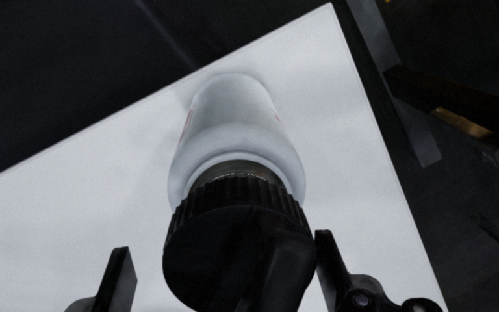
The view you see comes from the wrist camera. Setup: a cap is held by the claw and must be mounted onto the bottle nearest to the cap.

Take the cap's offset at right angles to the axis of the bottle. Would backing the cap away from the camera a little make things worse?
No
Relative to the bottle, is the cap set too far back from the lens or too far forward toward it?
Too far forward toward the lens, 6.4 mm.
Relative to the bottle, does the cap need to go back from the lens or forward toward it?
Back from the lens, 6.4 mm.
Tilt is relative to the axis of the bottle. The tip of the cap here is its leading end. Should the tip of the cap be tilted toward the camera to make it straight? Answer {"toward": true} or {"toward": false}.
{"toward": false}
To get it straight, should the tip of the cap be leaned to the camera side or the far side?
Lean it 7° to the far side.
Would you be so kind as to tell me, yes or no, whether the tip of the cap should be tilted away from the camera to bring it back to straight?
Yes
